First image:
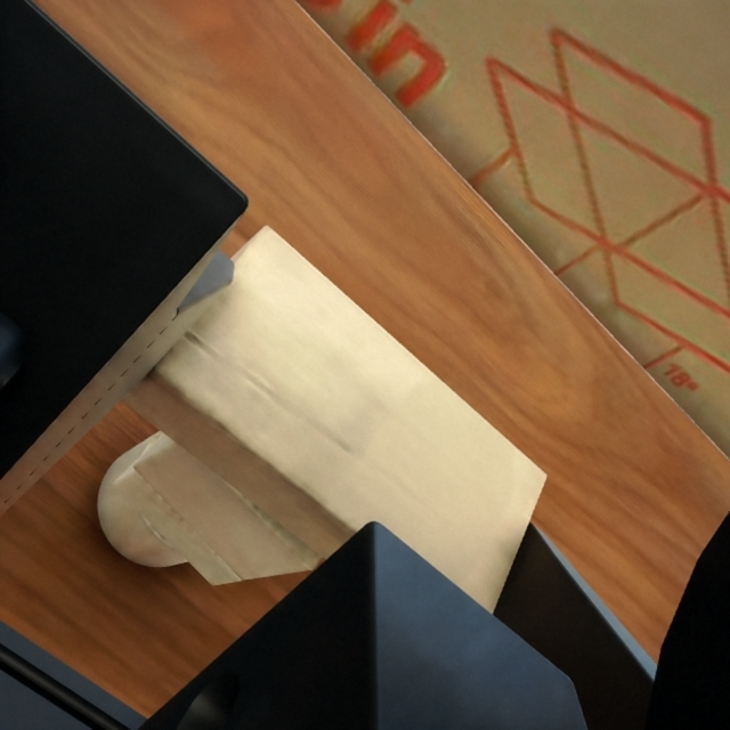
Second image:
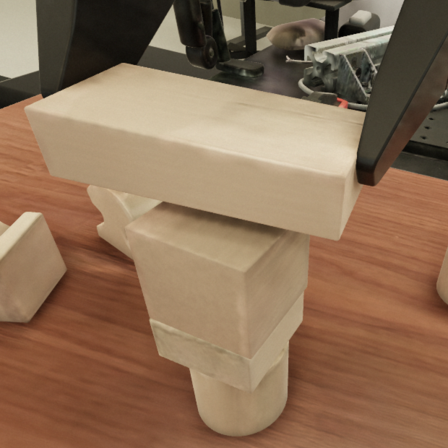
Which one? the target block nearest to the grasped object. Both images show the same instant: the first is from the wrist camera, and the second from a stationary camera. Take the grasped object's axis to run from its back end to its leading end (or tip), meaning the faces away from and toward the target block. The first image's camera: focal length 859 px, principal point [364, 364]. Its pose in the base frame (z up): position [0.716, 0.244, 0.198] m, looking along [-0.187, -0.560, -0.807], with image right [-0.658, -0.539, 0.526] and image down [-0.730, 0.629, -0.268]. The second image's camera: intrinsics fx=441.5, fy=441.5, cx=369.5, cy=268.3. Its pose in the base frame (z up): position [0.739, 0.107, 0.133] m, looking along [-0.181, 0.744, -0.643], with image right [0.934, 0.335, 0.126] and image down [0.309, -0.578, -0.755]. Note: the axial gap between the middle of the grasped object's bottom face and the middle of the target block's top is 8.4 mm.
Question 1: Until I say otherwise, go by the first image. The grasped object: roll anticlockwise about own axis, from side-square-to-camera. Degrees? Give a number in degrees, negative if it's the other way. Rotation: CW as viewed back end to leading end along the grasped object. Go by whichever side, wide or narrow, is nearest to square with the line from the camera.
+33
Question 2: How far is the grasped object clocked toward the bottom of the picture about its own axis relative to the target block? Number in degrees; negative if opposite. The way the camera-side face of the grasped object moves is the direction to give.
+8
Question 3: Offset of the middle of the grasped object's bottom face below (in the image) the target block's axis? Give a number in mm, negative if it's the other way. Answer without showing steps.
+2
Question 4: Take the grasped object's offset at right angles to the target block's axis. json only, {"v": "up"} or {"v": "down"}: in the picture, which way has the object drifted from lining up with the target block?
{"v": "down"}
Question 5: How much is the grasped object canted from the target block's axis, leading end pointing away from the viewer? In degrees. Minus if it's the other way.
-1
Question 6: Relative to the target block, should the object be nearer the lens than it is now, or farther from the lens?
Farther
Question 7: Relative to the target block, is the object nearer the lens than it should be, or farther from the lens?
Nearer
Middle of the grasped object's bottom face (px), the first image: [326, 450]
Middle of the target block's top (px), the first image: [305, 442]
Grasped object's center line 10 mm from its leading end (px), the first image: [360, 436]
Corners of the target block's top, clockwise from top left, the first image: [296, 321], [410, 446], [314, 573], [182, 438]
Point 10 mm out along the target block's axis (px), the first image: [335, 430]
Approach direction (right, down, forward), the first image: [-0.53, 0.27, 0.81]
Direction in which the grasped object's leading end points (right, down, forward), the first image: [-0.53, 0.28, 0.80]
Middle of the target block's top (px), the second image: [225, 213]
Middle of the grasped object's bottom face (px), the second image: [223, 173]
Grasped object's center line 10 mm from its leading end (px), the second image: [219, 131]
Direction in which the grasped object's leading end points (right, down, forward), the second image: [-0.12, 0.74, 0.66]
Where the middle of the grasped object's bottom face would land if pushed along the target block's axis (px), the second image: [227, 206]
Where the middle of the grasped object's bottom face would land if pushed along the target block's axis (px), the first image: [301, 459]
